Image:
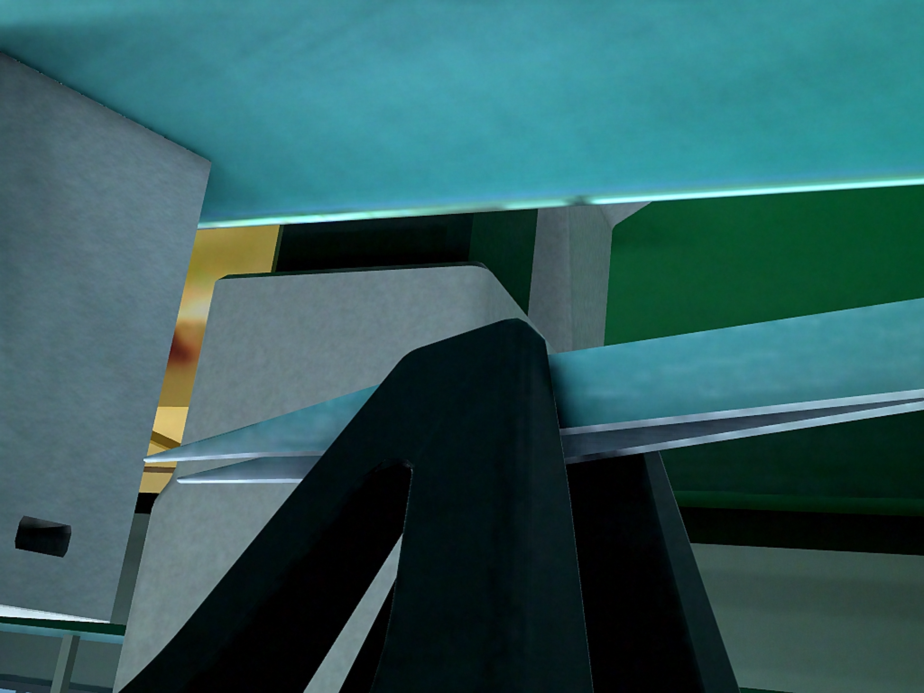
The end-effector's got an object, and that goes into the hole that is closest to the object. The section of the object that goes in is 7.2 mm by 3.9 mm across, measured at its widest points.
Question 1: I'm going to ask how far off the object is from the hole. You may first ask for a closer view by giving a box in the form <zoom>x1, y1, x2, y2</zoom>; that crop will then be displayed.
<zoom>0, 260, 430, 690</zoom>
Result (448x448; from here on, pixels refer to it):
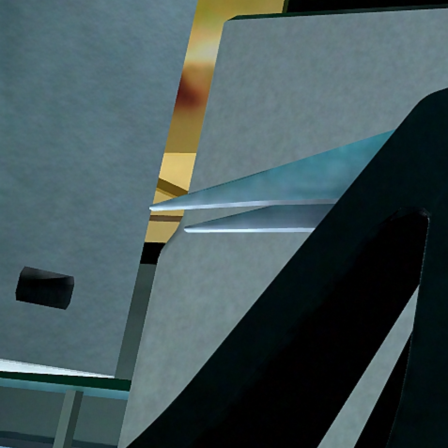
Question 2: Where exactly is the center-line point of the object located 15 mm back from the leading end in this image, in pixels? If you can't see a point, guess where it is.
(241, 207)
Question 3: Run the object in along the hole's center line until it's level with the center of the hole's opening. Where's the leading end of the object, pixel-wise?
(40, 235)
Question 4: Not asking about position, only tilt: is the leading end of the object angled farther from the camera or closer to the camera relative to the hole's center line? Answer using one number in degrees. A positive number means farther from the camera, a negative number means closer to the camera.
+0.4
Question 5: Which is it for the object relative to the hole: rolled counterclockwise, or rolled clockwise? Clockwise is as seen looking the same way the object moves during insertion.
clockwise
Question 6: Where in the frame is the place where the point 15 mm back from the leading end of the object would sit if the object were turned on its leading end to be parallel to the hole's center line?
(242, 209)
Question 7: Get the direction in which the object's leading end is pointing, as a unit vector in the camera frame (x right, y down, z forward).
[-0.72, 0.16, 0.67]
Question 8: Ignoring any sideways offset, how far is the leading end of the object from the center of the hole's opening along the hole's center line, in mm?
34.1 mm
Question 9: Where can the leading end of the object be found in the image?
(169, 218)
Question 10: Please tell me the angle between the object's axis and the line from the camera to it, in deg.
30.6
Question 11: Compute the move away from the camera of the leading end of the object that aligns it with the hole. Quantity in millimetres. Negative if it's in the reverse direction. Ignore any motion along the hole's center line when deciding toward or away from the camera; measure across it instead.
+0.4
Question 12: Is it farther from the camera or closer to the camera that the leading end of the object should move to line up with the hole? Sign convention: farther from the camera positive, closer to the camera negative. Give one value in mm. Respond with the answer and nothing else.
+0.4
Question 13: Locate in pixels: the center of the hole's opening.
(45, 288)
